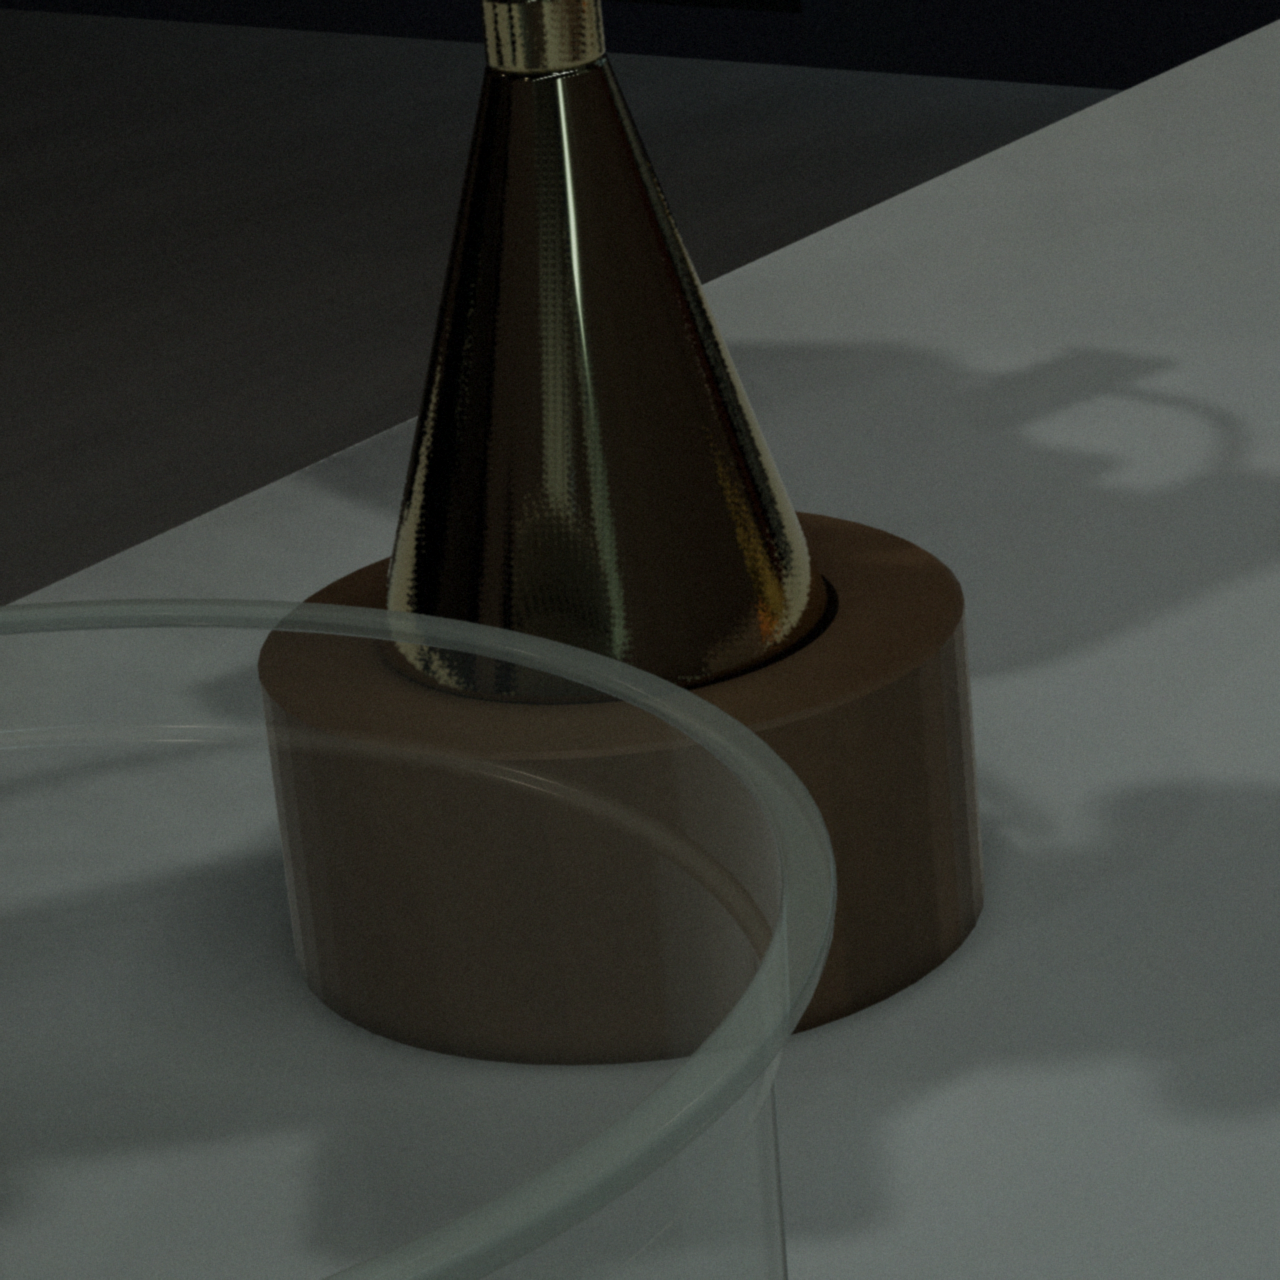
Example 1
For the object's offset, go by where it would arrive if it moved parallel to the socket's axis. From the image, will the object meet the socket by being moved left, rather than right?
No
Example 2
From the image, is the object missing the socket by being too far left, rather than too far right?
Yes
